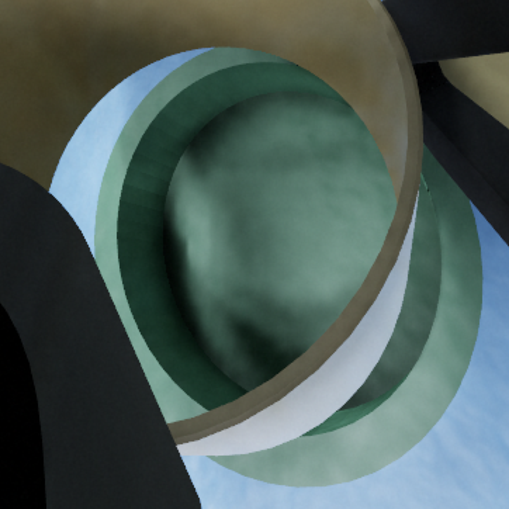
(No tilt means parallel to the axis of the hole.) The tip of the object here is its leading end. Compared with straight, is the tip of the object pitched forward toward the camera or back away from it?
The tip is pitched back away from the camera.
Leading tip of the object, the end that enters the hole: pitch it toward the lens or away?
Toward the lens
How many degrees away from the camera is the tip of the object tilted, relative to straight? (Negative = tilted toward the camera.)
4.4°
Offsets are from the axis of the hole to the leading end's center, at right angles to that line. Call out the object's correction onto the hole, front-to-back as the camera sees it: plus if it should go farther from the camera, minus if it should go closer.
-4.0 mm
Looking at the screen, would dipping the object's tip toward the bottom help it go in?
No
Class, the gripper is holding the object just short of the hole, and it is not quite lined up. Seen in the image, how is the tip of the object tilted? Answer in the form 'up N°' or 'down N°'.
down 13.0°
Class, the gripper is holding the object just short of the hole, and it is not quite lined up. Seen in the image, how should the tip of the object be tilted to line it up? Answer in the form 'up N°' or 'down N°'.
up 13.0°
